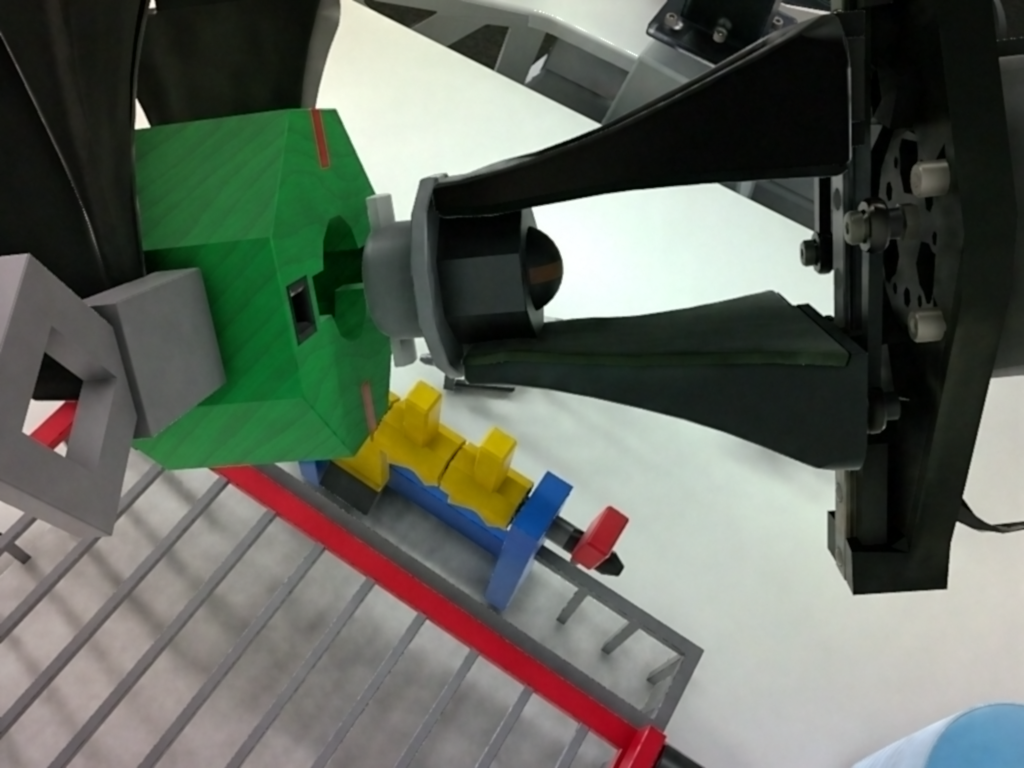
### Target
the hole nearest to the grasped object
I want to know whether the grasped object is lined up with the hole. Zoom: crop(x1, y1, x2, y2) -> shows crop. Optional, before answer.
crop(260, 80, 620, 440)
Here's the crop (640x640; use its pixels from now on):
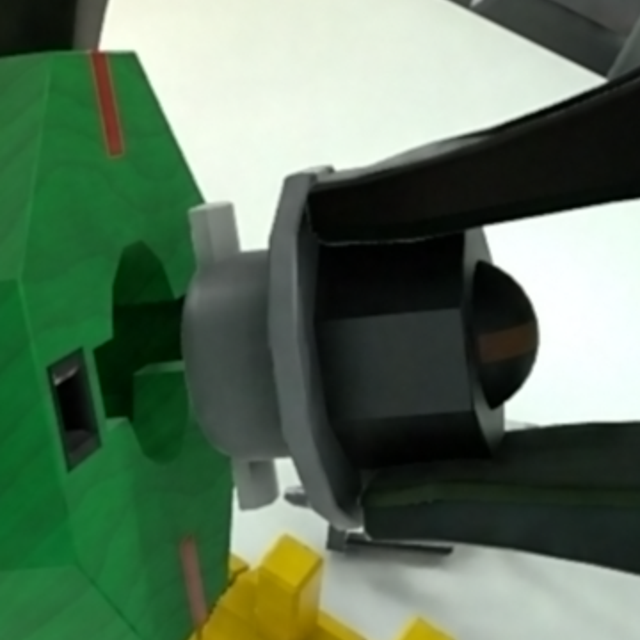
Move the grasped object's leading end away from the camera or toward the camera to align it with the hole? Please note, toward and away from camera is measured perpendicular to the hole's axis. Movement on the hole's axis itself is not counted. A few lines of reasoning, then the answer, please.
Leading end at (214, 360), hole at (151, 354)
Gap along the axis ≈ 5.8 mm
Pushed straight in, it lands at (166, 364)
Its miss has a component of 13.5 px away from the camera
Scale that way ≈ 2.68 px/mm
Offset = 13.5 / 2.68 = 5.0 mm
Answer: Toward
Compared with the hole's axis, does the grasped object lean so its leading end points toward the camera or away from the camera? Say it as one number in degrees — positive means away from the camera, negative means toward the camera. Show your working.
If it were straight, the grasped object would be seen about 74° from end-on
It's seen about 71° from end-on
Its back end leans 74 - 71 = 3° toward the camera, so its leading end points away from the camera
Answer: 3
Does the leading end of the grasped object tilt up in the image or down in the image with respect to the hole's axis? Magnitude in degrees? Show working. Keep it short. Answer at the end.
Leading end at (214, 360)
30 mm back along its center line: (468, 336)
If it were straight, that would be at (470, 334)
The difference has a component of 2.2 px down in the image
At about 8.95 px/mm, that's 2.2 / 8.95 = 0.2 mm
Its back end leans asin(0.2 / 30) = 0° that way
Answer: 0°
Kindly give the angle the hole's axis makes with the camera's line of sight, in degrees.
72°
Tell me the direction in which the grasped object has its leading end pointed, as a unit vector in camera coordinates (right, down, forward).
[-0.98, 0.06, 0.19]
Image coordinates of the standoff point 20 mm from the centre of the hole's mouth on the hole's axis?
(324, 336)
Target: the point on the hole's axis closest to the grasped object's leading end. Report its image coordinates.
(201, 349)
